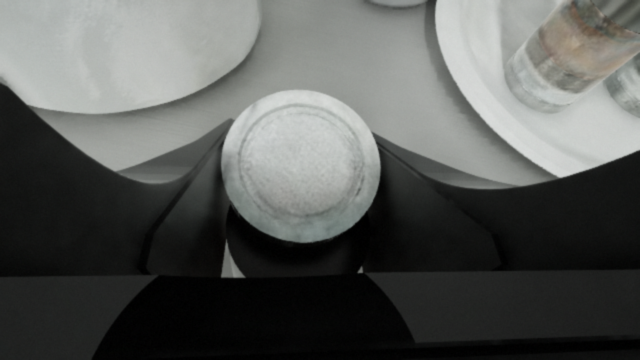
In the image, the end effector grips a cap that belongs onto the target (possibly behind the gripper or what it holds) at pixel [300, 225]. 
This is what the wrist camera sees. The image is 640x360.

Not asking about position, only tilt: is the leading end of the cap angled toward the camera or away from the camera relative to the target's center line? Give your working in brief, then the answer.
If it were straight, the cap would be seen about 26° from end-on
It's seen about 16° from end-on
Its back end leans 26 - 16 = 10° toward the camera, so its leading end points away from the camera
=> away
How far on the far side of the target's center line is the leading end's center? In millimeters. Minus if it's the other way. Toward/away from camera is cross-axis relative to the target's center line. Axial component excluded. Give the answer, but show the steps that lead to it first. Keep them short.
Leading end at (298, 175), target at (300, 225)
Gap along the axis ≈ 3.6 mm
Pushed straight on, it lands at (297, 180)
Its miss has a component of 41.5 px away from the camera
Scale that way ≈ 3.27 px/mm
Offset = 41.5 / 3.27 = 12.7 mm
=> 12.7
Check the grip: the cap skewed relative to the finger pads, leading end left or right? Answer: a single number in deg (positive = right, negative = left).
0
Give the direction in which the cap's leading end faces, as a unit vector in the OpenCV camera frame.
[-0.14, 0.25, 0.96]
